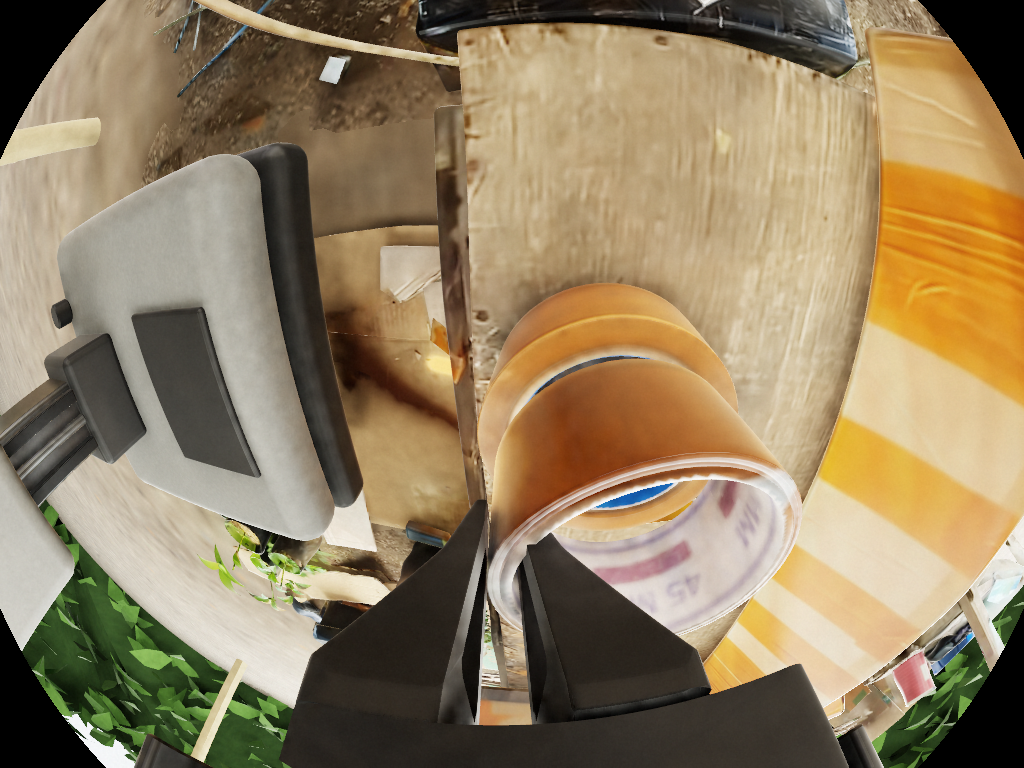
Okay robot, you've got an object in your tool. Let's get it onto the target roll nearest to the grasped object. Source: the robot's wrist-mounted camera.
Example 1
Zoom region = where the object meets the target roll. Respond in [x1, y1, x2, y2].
[400, 100, 950, 650]
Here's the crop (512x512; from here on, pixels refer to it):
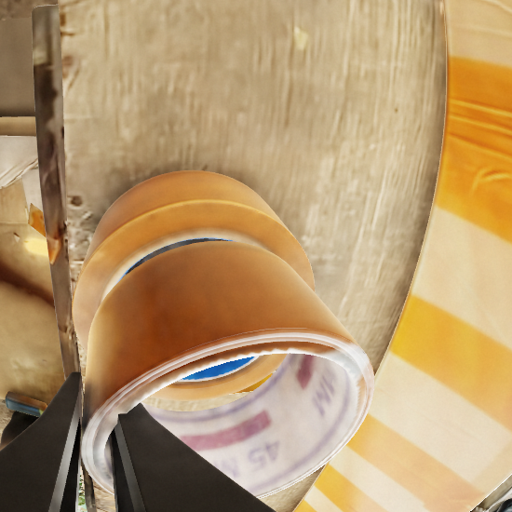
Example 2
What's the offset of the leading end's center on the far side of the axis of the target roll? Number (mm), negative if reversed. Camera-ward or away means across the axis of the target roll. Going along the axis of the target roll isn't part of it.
-1.3
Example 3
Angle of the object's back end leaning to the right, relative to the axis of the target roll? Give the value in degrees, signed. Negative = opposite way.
4
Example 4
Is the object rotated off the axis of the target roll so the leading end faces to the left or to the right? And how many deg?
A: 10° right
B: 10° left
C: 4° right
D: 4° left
D
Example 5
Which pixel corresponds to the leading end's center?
x=204, y=348
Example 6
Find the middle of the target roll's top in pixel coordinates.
x=197, y=321
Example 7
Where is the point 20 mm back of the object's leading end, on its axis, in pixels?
x=214, y=386
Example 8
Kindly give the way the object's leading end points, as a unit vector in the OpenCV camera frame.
[0.04, -0.47, 0.88]
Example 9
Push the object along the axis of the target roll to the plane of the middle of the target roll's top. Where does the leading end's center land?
x=199, y=318
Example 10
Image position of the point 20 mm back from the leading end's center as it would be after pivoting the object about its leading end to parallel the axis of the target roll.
x=210, y=387
